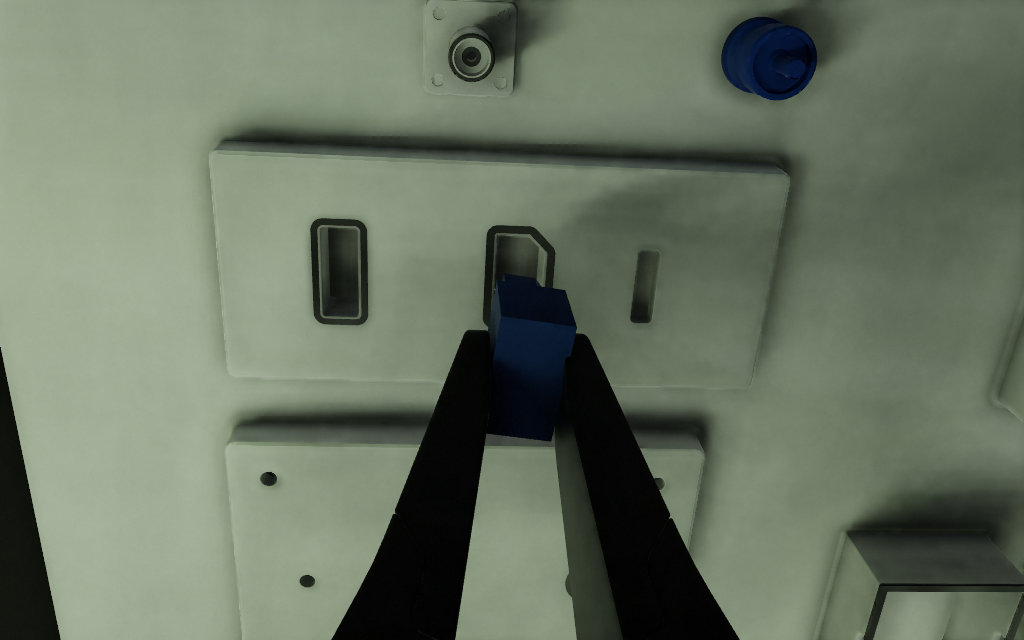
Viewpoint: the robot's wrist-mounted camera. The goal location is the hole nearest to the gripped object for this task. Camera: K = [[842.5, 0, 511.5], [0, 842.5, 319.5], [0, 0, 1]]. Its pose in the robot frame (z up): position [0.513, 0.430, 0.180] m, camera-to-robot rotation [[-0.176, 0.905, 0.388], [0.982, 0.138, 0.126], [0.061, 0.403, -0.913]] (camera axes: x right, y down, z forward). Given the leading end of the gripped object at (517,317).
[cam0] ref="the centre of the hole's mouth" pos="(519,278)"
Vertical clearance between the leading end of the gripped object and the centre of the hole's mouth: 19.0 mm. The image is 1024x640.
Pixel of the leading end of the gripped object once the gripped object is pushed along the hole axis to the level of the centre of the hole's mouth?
(511,280)
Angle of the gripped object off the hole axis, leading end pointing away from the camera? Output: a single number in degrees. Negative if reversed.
+1
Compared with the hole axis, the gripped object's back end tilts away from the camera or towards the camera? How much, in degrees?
1° towards
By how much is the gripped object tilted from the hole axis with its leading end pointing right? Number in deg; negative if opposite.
0
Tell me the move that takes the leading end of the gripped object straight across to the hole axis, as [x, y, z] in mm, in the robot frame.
[-0.8, 1.6, 0.0]
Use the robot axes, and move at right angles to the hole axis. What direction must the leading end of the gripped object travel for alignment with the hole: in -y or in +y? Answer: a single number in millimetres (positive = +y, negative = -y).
+1.6
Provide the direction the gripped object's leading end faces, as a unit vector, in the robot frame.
[0.01, 0.01, -1.00]
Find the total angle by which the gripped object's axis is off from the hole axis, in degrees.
1
